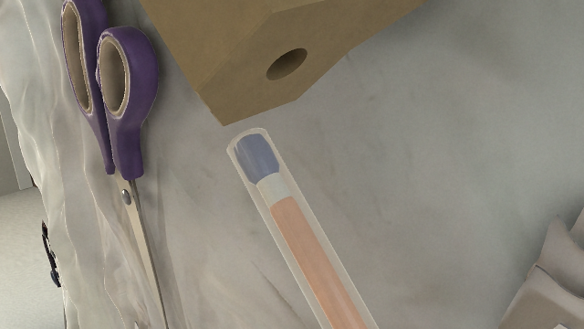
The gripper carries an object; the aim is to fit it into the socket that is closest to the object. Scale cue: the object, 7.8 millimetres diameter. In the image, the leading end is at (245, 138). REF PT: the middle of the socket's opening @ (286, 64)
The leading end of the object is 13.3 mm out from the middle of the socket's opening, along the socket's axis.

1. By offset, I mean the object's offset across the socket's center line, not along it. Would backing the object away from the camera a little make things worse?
No

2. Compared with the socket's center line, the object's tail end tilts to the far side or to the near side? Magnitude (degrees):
Near side, 1°

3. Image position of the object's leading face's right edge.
(264, 126)

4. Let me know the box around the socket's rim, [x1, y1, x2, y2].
[265, 47, 307, 80]

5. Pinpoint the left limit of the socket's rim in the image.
(266, 78)

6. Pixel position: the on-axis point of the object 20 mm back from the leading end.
(300, 239)

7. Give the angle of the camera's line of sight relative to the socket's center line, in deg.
66°

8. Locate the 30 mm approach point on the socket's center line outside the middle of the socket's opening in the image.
(368, 185)

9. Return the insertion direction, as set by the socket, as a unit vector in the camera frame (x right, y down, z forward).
[-0.52, -0.81, 0.25]

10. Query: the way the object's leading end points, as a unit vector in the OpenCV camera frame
[-0.48, -0.84, 0.26]

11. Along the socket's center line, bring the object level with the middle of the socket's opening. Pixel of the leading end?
(207, 78)
